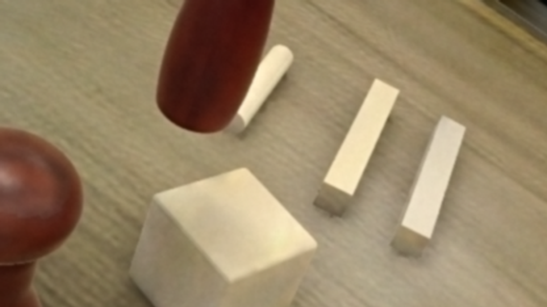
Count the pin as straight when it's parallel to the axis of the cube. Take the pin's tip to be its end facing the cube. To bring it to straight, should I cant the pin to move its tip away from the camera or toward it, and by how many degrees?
Tip toward the camera, 2°
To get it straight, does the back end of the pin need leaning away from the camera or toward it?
Away from the camera
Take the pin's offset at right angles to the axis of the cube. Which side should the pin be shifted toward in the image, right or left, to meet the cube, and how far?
Right, 17.8 mm
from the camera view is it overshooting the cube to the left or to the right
to the left
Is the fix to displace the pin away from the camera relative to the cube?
No
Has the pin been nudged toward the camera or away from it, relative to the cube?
Away from it
